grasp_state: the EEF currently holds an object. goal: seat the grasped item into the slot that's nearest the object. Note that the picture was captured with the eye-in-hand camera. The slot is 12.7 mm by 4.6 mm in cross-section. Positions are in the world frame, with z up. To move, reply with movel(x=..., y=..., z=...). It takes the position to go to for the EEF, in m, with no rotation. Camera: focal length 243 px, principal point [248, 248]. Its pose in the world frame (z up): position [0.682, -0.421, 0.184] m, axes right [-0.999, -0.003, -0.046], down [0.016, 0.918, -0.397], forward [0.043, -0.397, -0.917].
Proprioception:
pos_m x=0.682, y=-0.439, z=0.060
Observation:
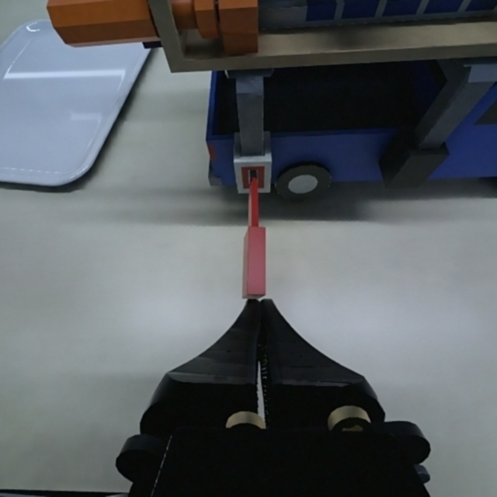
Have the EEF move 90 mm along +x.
movel(x=0.772, y=-0.439, z=0.060)

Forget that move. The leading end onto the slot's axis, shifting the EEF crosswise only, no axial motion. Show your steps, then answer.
Now at x=0.682, y=-0.439, z=0.060
Move by x=0.000, y=0.000, z=-0.003
x: 0.682 + 0.000 = 0.682
y: -0.439 + 0.000 = -0.439
z: 0.060 - 0.003 = 0.057
Answer: movel(x=0.682, y=-0.439, z=0.057)
